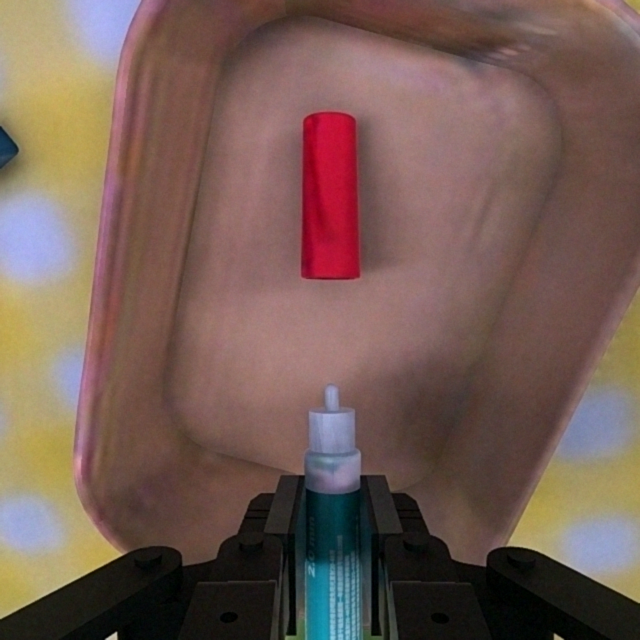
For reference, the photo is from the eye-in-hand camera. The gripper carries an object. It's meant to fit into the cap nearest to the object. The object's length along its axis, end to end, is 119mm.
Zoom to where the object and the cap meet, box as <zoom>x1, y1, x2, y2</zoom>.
<zoom>200, 230, 520, 550</zoom>
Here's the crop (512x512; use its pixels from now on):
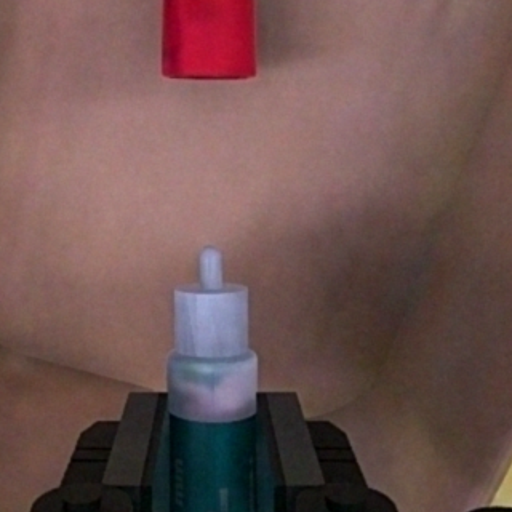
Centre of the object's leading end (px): [210, 244]
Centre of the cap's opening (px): [209, 77]
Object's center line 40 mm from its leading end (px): [212, 483]
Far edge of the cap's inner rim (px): [209, 79]
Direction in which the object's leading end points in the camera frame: [-0.01, -1.00, 0.01]
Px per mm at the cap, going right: 5.9
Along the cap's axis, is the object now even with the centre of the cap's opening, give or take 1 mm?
No
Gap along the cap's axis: 28 mm
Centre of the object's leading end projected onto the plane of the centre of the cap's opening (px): [209, 76]
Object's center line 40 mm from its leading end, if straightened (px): [210, 480]
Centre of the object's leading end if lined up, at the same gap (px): [209, 243]
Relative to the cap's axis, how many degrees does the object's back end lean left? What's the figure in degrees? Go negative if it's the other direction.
0
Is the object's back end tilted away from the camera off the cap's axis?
No
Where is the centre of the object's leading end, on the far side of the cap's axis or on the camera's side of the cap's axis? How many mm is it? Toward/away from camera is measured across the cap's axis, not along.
Unclear from this view: probably between 15 mm to the camera's side and 9 mm to the far side. A closer look or another angle would help.
